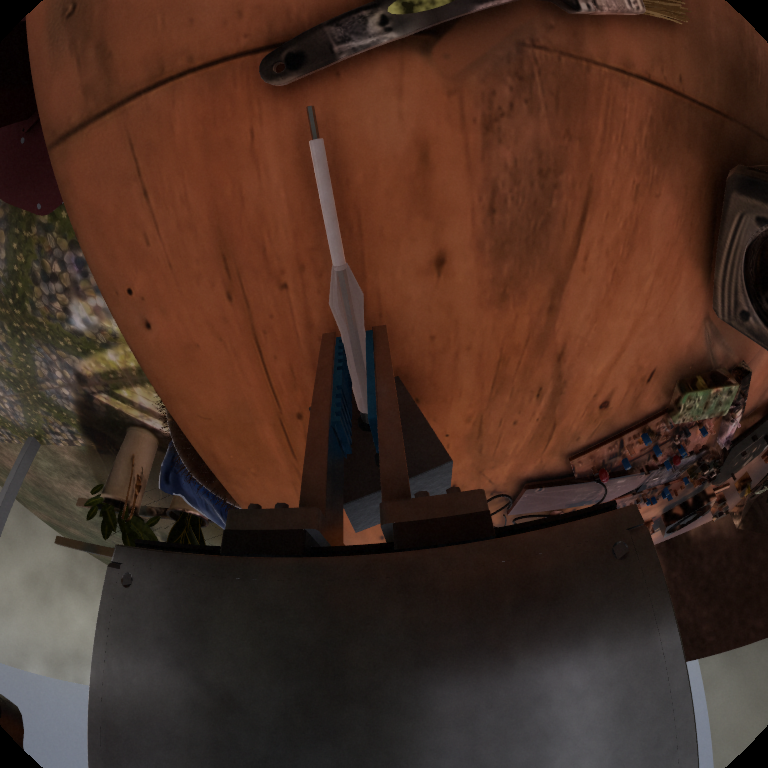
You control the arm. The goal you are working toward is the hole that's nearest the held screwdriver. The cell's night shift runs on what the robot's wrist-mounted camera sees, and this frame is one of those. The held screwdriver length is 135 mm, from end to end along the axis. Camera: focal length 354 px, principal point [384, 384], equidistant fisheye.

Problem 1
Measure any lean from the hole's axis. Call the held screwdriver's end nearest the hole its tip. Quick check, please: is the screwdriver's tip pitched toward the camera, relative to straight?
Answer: Yes
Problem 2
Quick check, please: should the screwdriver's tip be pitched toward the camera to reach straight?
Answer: No
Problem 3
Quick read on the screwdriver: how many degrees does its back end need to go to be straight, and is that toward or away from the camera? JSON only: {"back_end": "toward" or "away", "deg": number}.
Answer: {"back_end": "toward", "deg": 6}
